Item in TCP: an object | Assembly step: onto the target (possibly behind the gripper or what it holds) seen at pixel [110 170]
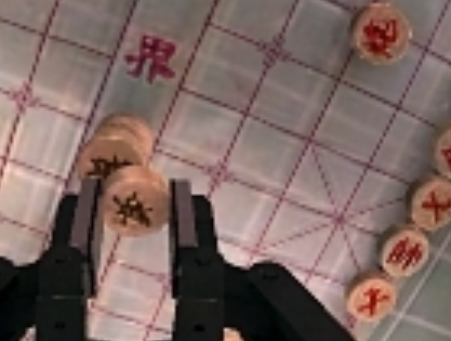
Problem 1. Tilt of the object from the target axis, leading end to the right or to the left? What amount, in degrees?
Can't tell exactly from this view: somewhere between 30° left and 2° left. I'd look again from closer, or from another side.
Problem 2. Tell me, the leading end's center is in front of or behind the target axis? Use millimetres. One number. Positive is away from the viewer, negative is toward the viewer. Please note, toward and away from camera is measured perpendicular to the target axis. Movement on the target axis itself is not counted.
+3.3
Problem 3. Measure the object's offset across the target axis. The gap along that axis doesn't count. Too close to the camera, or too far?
Too far.
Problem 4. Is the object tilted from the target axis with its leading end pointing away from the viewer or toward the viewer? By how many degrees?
Hard to tell from this view: somewhere between 29° toward and 1° away. I'd look again from closer, or from another side.
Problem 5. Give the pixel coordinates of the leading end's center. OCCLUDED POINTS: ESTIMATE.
(136, 193)
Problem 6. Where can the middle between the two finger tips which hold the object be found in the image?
(135, 212)
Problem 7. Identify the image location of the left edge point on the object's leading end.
(101, 185)
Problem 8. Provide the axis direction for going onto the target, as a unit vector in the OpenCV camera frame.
[-0.02, -0.40, 0.92]
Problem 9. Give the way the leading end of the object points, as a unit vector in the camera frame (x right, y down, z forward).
[-0.06, -0.60, 0.80]
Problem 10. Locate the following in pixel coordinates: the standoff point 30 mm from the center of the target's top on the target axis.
(98, 202)
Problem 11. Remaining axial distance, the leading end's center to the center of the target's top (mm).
Hard to tell at this size: about 0 to 18 mm. A closer look would help.
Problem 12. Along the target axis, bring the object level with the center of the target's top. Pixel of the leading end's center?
(137, 187)
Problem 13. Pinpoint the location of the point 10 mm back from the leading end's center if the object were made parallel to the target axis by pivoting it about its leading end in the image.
(133, 204)
